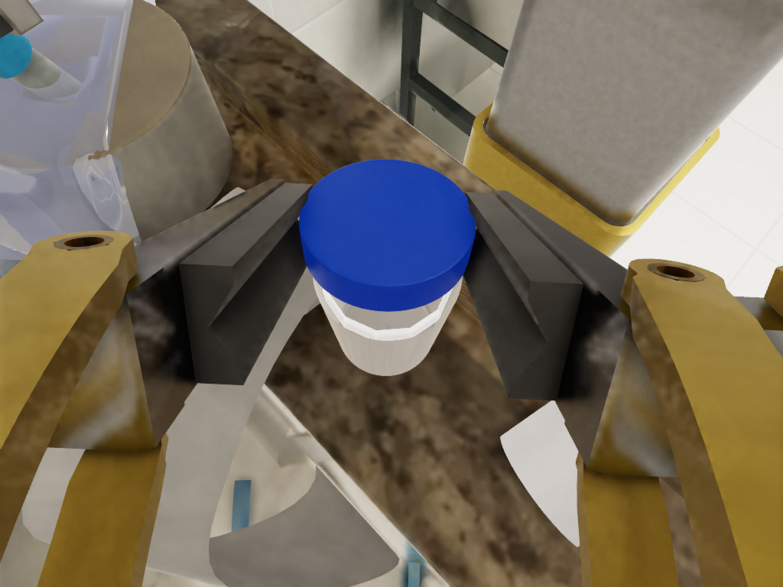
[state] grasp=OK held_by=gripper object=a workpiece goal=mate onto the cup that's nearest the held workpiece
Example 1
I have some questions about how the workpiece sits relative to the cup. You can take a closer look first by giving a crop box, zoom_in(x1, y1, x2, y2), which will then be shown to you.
zoom_in(270, 120, 550, 400)
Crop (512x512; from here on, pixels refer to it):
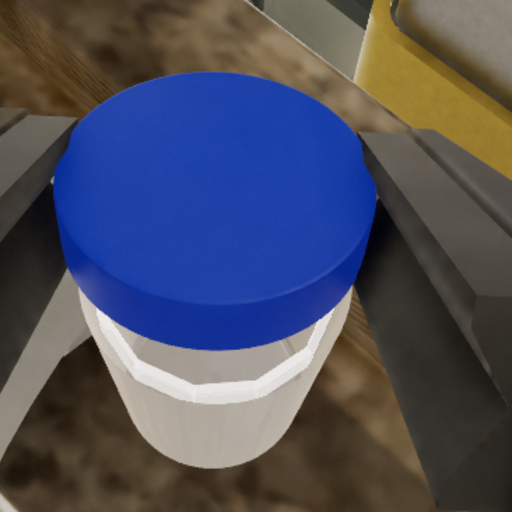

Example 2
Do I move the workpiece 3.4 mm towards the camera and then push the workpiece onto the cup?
No. Swing the workpiece's tail end 12.4 degrees towards the camera, pivoting on its leading end. Then make that move, and guide it straight on.
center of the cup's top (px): (215, 277)
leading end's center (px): (214, 223)
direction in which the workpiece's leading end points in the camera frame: [-0.04, 0.57, 0.82]
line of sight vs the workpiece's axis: 41.6 degrees
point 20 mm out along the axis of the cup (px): (217, 216)
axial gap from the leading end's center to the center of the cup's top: 11.8 mm
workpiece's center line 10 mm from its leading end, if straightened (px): (214, 187)
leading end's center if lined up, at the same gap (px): (216, 243)
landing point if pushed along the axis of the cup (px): (213, 258)
